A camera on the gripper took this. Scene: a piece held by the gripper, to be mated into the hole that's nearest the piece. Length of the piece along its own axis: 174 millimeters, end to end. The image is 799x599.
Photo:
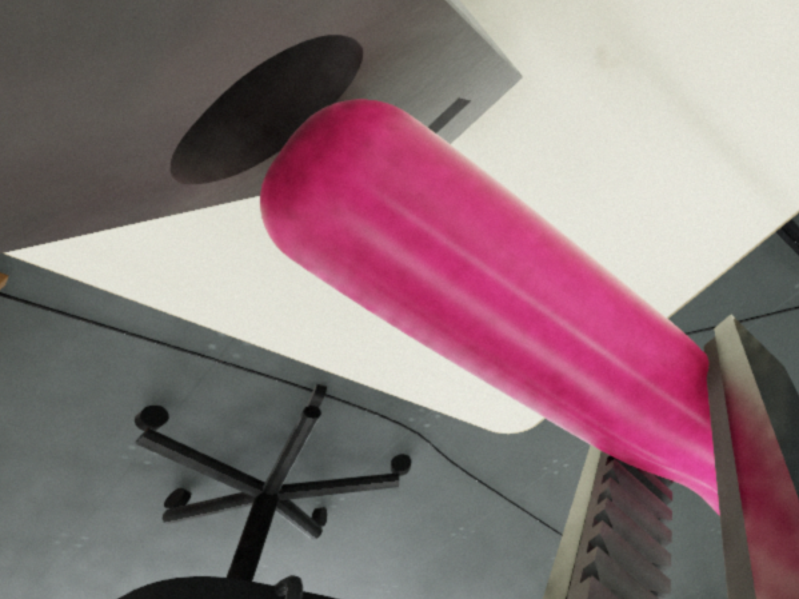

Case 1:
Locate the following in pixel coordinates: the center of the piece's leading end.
(289, 141)

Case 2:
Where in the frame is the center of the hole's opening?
(276, 112)

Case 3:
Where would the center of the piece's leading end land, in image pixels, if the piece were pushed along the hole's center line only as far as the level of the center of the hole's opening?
(275, 127)

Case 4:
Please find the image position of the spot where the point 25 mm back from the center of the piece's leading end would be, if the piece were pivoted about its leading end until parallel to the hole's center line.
(452, 301)

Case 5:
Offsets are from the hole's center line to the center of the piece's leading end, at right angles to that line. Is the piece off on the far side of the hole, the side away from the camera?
Yes

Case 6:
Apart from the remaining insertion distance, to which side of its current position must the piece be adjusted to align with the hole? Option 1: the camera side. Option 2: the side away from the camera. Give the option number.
1

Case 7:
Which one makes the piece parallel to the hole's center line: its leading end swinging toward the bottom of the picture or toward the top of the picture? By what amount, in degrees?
11 degrees up

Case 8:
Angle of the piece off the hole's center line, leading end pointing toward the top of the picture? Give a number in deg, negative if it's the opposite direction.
-11

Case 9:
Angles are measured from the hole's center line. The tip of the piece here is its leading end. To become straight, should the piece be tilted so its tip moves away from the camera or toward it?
It should be tilted so its tip moves away from the camera.

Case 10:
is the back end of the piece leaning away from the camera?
yes
